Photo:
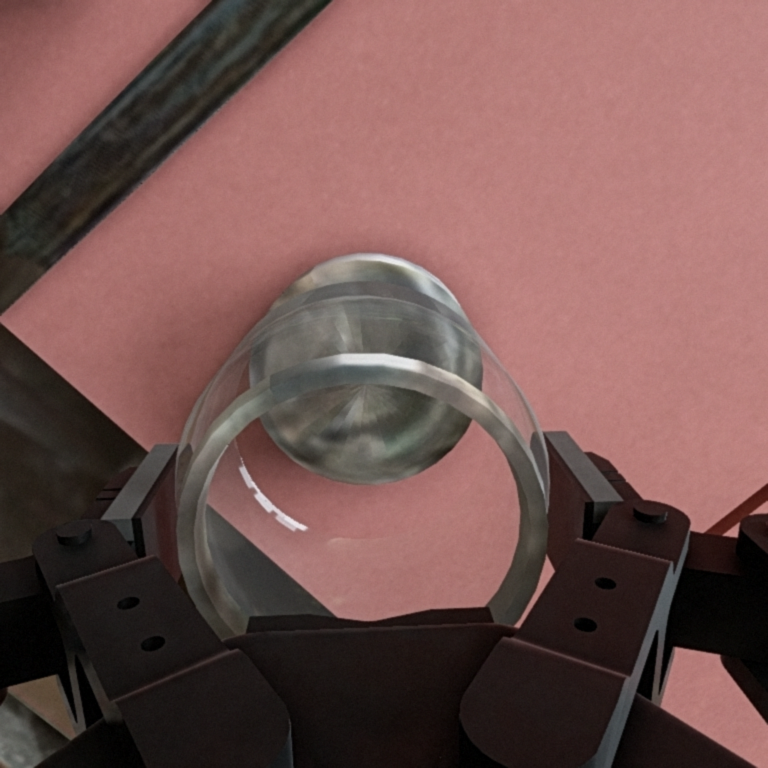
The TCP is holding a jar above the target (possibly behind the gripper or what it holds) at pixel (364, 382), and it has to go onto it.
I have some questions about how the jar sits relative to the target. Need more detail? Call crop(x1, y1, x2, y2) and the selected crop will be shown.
crop(140, 210, 550, 620)
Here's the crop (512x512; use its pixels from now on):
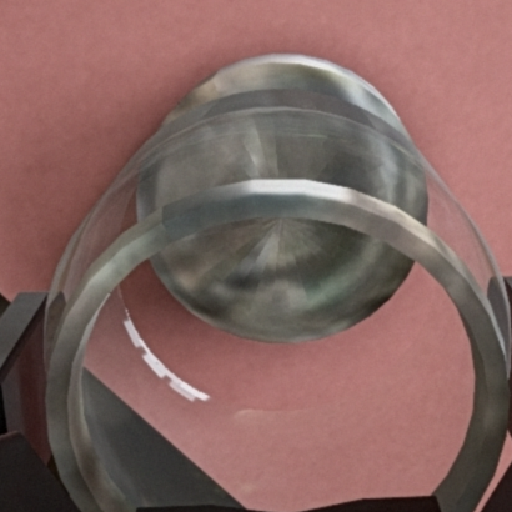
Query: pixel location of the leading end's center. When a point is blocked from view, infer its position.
(279, 266)
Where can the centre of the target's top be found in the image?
(280, 215)
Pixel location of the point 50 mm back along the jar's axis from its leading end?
(279, 375)
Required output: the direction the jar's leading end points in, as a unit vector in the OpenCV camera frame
[-0.03, -0.28, 0.96]
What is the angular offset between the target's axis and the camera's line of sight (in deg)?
17 degrees
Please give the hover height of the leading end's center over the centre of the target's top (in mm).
21 mm
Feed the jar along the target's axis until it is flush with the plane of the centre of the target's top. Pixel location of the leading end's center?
(281, 236)
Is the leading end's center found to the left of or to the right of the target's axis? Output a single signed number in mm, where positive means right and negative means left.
1
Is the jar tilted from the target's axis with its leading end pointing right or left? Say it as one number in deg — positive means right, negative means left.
-1
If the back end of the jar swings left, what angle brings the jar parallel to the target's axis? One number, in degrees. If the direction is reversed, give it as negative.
1
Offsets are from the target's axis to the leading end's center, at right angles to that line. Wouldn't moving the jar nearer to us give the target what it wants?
Yes
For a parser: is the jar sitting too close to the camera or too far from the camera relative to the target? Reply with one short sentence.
It is too far from the camera.
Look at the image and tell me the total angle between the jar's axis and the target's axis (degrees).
2 degrees
